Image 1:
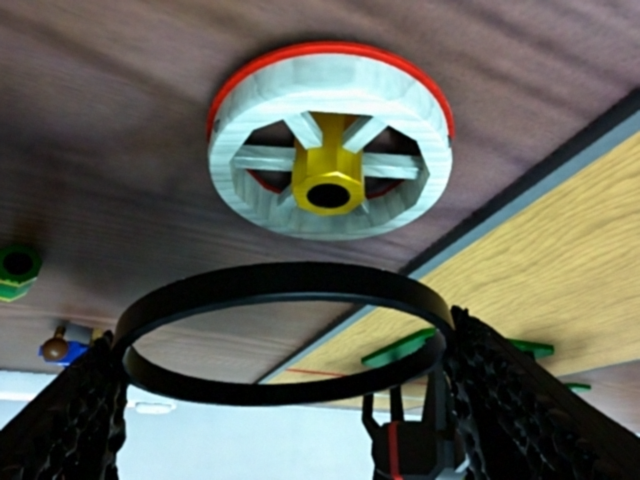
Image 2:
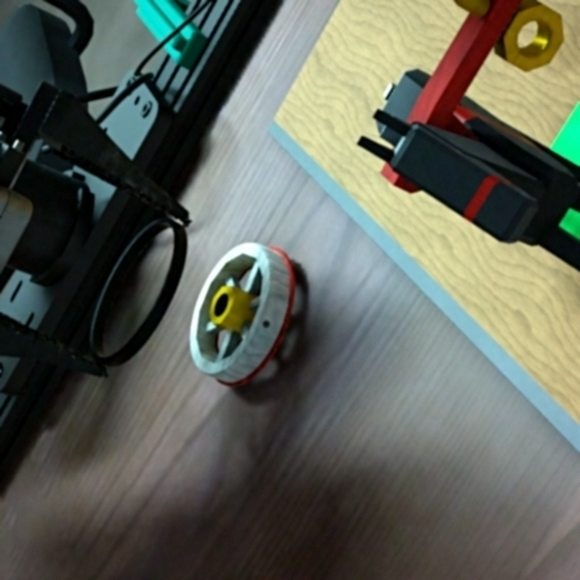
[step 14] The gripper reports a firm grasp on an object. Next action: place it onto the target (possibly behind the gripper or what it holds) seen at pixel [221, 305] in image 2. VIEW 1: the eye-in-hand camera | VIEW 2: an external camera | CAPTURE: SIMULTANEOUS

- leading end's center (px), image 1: (289, 342)
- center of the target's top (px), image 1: (328, 196)
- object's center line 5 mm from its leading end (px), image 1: (289, 364)
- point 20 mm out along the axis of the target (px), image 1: (326, 262)
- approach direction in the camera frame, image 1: [0.02, -0.87, 0.49]
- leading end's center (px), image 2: (143, 294)
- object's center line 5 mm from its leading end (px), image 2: (133, 289)
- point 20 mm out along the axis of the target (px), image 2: (185, 291)
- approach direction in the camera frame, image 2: [0.80, 0.32, 0.51]
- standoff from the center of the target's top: 3.98 cm
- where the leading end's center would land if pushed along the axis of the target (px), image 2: (216, 322)
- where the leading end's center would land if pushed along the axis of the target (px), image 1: (297, 198)

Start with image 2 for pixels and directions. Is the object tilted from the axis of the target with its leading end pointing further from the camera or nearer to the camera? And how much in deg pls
nearer, 5°

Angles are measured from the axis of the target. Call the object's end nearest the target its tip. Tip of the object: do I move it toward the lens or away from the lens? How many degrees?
Away from the lens, 5°

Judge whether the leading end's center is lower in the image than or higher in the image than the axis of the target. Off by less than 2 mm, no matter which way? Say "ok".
lower

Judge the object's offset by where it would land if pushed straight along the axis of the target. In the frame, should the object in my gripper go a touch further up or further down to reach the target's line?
up

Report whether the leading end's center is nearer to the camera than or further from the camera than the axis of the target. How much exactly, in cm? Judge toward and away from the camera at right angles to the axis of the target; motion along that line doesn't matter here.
nearer, 0.16 cm
